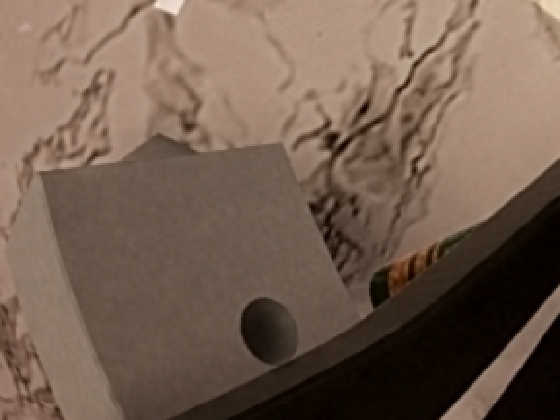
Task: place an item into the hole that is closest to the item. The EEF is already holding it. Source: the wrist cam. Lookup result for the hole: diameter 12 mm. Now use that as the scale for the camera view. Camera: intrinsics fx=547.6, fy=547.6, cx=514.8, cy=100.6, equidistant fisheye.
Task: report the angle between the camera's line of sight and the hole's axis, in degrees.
34
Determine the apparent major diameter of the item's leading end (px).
69
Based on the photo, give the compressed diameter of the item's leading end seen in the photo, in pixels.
48
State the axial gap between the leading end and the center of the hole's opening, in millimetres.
26
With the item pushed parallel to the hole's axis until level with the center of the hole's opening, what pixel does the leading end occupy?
[293, 337]
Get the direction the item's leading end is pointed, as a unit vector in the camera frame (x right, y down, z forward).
[-0.79, 0.46, 0.40]
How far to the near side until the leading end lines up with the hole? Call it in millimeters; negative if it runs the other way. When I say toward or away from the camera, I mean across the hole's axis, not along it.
4
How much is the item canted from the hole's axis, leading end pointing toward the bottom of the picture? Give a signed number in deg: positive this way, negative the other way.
-1
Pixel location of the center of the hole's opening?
[270, 331]
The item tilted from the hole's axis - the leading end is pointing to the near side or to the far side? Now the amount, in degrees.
1° to the far side
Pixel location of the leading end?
[390, 300]
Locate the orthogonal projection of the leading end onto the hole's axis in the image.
[365, 292]
